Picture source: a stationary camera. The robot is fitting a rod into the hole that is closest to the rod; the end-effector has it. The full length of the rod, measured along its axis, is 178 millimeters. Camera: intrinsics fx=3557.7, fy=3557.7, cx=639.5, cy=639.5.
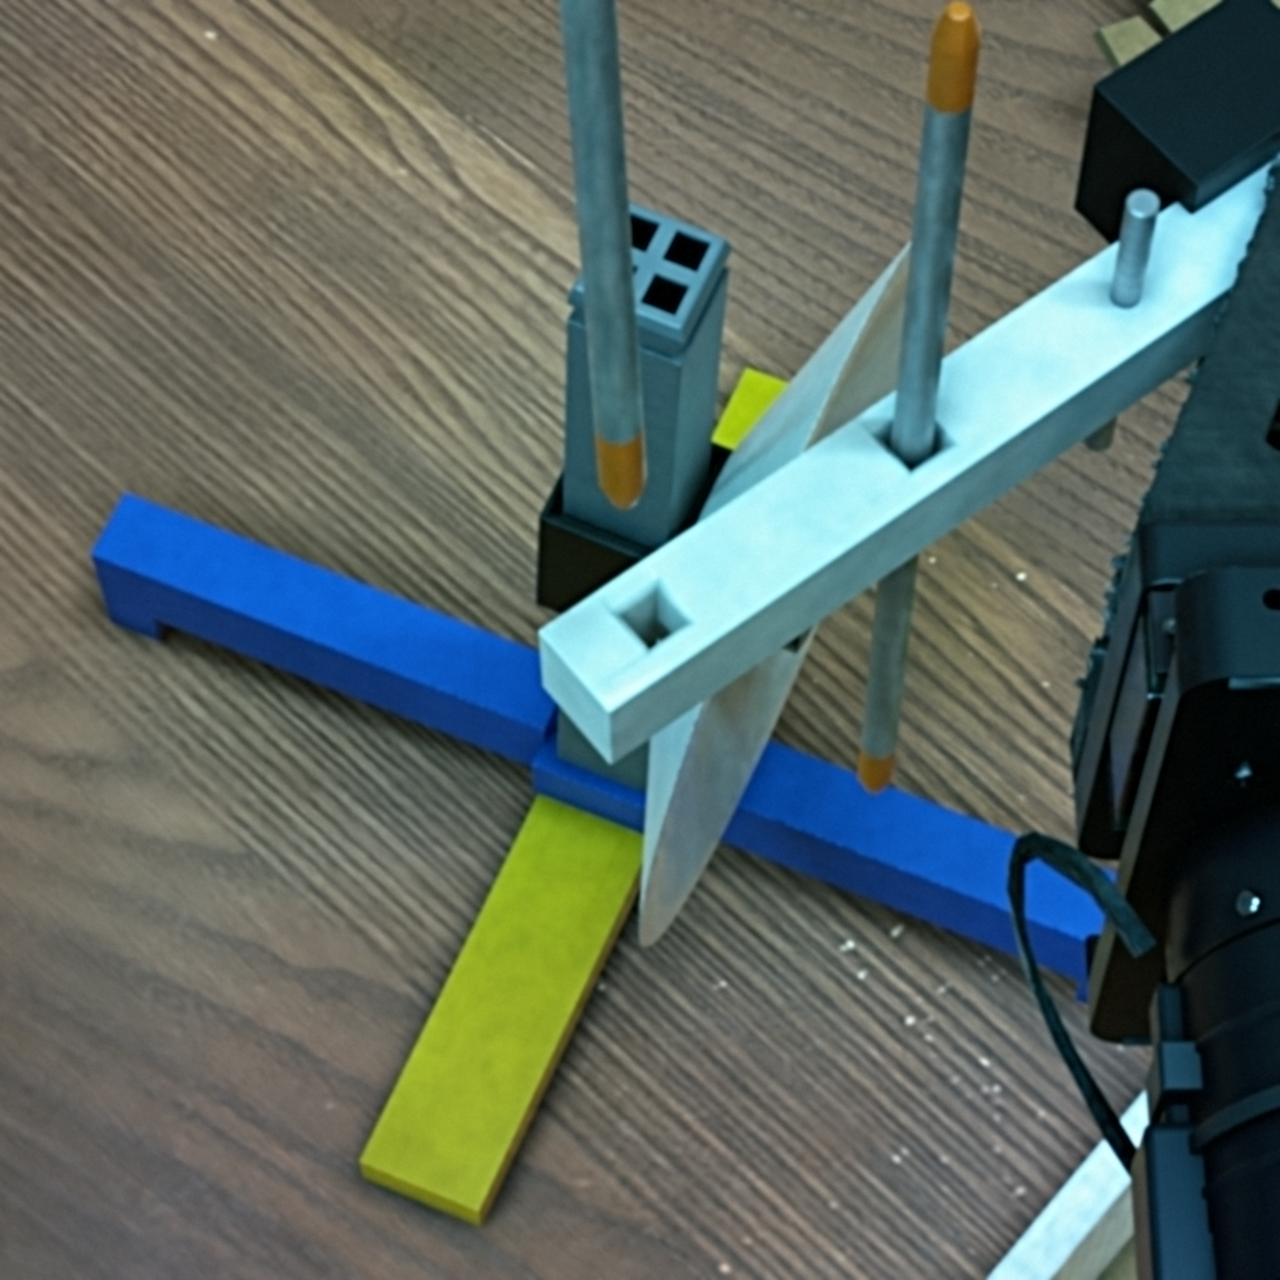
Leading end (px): [624, 501]
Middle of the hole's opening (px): [653, 616]
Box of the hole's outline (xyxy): [615, 583, 690, 649]
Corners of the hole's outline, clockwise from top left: [615, 612], [658, 583], [690, 620], [648, 649]
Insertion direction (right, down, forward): [0.00, 0.45, 0.89]
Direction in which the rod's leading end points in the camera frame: [0.04, 0.56, 0.83]
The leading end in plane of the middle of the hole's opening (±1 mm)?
No
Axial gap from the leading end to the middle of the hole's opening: 28.0 mm
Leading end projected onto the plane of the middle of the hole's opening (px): [626, 616]
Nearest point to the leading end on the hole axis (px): [653, 501]
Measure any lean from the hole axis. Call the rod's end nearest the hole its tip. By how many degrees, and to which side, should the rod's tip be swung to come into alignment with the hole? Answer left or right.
2 degrees, left
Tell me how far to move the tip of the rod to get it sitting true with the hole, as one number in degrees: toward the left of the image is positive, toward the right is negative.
2°
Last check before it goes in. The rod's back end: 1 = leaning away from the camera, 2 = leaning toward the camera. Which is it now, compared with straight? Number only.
1
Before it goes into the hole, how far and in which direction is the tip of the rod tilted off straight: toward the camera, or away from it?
7° toward the camera
